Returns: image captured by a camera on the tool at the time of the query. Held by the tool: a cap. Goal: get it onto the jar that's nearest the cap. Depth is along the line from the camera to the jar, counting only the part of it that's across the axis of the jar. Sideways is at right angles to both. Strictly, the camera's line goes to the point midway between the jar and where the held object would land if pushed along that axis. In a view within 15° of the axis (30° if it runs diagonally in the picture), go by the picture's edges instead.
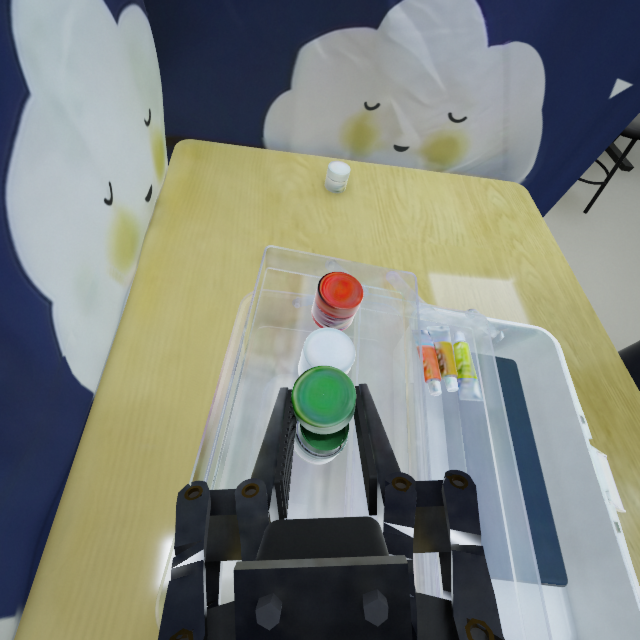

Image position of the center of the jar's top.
(324, 424)
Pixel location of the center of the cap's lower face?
(324, 402)
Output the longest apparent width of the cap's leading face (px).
63 px
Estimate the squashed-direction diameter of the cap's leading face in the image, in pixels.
60 px
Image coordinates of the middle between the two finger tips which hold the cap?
(324, 403)
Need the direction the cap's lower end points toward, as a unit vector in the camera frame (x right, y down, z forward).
[0.05, 0.55, 0.83]
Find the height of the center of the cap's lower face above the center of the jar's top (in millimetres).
13.7 mm
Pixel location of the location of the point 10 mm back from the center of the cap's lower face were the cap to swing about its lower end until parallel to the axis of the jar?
(327, 396)
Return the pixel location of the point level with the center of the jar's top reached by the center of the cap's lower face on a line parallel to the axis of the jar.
(320, 410)
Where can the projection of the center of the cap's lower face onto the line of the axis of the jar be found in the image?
(329, 417)
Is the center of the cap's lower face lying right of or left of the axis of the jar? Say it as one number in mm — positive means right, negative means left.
-6.2
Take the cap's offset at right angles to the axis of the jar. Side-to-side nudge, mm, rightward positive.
6.2 mm
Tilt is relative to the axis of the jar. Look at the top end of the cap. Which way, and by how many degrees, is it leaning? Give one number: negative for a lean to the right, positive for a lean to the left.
+11°
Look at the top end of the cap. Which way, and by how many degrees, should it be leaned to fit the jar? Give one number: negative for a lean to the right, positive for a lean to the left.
-11°
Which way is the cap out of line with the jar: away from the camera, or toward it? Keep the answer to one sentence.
It is out of line away from the camera.
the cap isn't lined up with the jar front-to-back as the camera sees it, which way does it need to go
forward, toward the camera
